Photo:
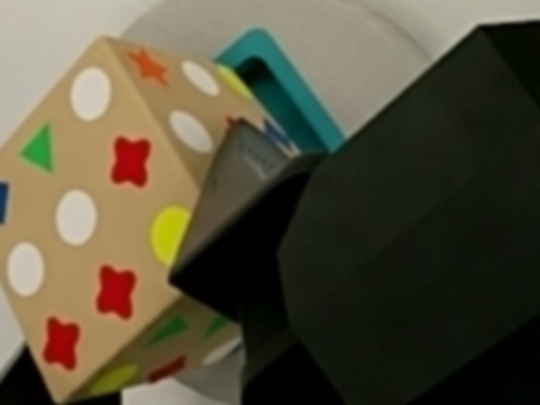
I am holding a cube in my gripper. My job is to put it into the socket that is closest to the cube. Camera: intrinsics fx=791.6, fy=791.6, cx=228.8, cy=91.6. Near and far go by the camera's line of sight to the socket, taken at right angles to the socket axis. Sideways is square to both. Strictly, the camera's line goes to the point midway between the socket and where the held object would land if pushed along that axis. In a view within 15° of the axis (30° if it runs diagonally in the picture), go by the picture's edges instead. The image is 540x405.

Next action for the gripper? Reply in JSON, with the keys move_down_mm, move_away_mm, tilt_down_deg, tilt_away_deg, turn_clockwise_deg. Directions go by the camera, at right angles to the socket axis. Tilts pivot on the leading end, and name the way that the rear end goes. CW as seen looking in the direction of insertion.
{"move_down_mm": -3.5, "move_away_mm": 0.1, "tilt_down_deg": 10, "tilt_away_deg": -3, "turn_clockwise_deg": 8}
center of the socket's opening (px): [239, 195]
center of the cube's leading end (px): [225, 213]
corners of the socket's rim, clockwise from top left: [116, 170], [254, 46], [384, 224], [225, 338]
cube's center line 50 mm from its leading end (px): [97, 218]
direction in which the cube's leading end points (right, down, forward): [0.55, 0.11, 0.83]
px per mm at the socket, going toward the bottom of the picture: 3.6
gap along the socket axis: 11.2 mm
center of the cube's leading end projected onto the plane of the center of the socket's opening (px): [244, 206]
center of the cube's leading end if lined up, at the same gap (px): [221, 201]
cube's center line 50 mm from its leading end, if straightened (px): [117, 253]
